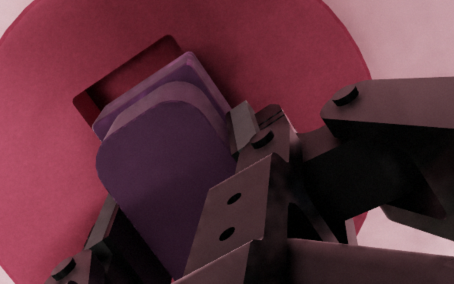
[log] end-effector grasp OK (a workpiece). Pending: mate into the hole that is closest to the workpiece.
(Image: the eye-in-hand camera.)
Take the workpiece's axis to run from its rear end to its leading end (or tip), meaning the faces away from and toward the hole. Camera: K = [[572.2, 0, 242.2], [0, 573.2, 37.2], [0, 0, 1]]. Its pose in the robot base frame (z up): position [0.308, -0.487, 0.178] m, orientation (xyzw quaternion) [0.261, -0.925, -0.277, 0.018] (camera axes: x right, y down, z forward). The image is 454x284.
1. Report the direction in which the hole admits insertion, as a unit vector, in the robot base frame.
[0.00, 0.49, -0.87]
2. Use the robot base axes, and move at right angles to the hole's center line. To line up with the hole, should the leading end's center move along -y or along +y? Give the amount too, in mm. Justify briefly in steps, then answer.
Move right ≈ -6.0 mm, along [-0.77, -0.55, -0.31]
Move to the far side ≈ -3.2 mm, along [-0.63, 0.67, 0.38]
y: -6.0 × -0.55 + -3.2 × 0.67 = 1.2 mm
Answer: 1.2 mm +y
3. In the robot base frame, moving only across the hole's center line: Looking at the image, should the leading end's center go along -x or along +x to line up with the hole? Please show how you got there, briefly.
Move right ≈ -6.0 mm, along [-0.77, -0.55, -0.31]
Move to the far side ≈ -3.2 mm, along [-0.63, 0.67, 0.38]
x: -6.0 × -0.77 + -3.2 × -0.63 = 6.6 mm
Answer: +x
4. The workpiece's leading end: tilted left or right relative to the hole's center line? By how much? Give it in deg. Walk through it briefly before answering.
Leading end at [206, 163]
20 mm back along its center line: [205, 190]
If it were straight, that would be at [212, 187]
The difference has a component of 6.5 px left
At about 3.78 px/mm, that's 6.5 / 3.78 = 1.7 mm
Its rear end leans asin(1.7 / 20) = 5° that way, so its leading end points right
Answer: 5° right
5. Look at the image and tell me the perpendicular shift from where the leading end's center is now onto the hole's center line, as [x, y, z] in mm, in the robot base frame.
[6.7, 1.1, 0.6]
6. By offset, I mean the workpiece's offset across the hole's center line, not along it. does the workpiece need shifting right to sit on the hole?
no
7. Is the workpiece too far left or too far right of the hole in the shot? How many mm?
Right, 6.0 mm
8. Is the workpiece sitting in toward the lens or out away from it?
out
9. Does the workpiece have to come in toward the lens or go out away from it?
in
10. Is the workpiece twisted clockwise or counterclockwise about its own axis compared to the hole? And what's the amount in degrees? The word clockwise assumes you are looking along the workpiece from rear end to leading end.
0°
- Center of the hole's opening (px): [183, 154]
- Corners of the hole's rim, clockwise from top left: [69, 99], [169, 32], [289, 205], [197, 270]
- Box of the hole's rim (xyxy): [69, 32, 289, 270]
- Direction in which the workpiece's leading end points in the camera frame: [-0.06, -0.14, 0.99]
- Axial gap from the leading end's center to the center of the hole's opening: 2.8 mm
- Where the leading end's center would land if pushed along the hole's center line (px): [205, 160]
